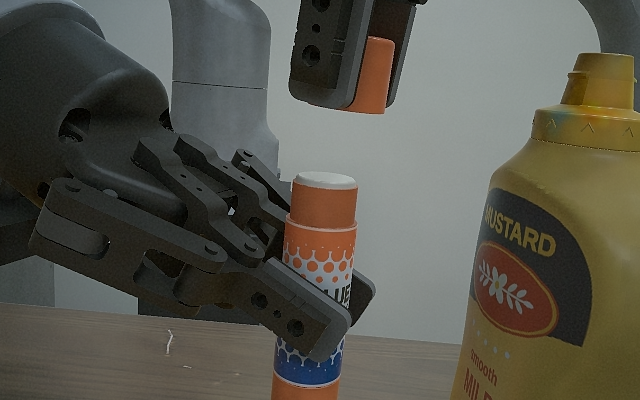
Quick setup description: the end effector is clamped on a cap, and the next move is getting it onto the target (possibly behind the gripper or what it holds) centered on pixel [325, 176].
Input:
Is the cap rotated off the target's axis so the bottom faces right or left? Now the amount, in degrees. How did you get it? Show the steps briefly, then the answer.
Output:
Bottom at [345, 108]
10 mm back along its center line: [349, 79]
If it were straight, that would be at [348, 79]
The difference has a component of 1.2 px right
At about 2.87 px/mm, that's 1.2 / 2.87 = 0.4 mm
Its top leans asin(0.4 / 10) = 2° that way, so its bottom points left
Answer: 2 deg left

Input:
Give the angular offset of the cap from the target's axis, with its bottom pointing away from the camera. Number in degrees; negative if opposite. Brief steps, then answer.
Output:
If it were straight, the cap would be seen about 87° from end-on
It's seen about 86° from end-on
Its top leans 87 - 86 = 1° toward the camera, so its bottom points away from the camera
Answer: 1

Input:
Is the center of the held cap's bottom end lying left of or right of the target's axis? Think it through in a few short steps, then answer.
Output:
Bottom at [345, 108], target at [325, 176]
Gap along the axis ≈ 26.1 mm
Pushed straight on, it lands at [338, 180]
Its miss has a component of 13.1 px right
Scale that way ≈ 2.71 px/mm
Offset = 13.1 / 2.71 = 4.8 mm
Answer: Right

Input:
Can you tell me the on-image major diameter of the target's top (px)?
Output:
60

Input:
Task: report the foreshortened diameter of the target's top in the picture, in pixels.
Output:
10

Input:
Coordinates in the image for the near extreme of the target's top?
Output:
[325, 181]

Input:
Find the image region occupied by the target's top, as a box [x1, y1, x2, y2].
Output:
[295, 170, 355, 182]

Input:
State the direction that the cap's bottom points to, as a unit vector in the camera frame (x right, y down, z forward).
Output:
[-0.13, 0.96, 0.24]

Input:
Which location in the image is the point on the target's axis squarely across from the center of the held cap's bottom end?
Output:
[332, 106]
